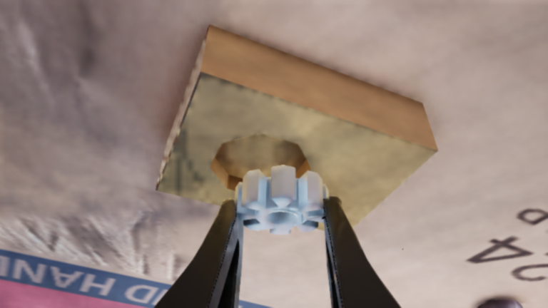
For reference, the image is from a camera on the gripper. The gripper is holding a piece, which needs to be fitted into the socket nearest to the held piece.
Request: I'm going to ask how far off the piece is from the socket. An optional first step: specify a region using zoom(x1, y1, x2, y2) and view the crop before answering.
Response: zoom(120, 50, 370, 300)
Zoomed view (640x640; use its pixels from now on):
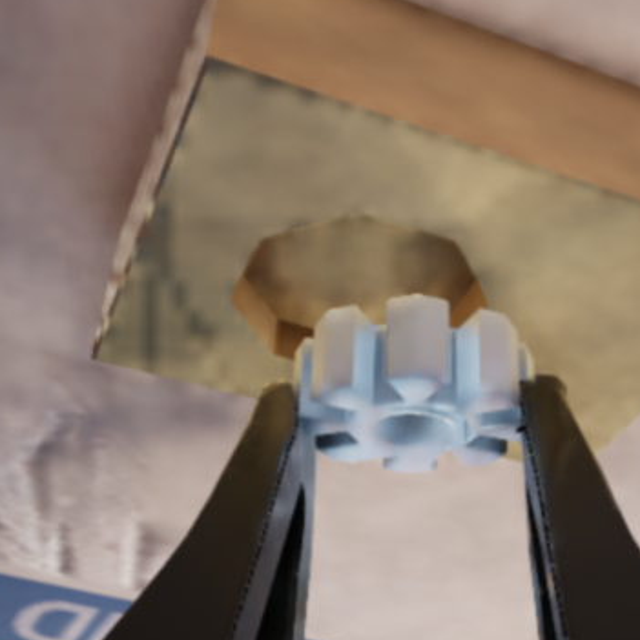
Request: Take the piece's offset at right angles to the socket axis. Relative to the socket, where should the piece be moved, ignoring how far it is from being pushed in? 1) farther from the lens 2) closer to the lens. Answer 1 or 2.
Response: 1
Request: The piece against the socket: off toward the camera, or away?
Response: toward the camera
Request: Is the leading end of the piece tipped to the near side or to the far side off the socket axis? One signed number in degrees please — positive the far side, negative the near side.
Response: -10
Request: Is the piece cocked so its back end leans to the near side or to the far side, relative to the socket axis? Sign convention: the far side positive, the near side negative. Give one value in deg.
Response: 10
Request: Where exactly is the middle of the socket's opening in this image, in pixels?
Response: (359, 301)
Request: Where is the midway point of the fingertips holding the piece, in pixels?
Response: (415, 400)
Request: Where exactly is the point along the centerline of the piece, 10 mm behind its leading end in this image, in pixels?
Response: (413, 417)
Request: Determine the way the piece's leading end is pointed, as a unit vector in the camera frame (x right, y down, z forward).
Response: [0.02, -0.85, 0.52]
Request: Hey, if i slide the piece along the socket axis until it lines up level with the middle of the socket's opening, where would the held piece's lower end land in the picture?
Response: (413, 293)
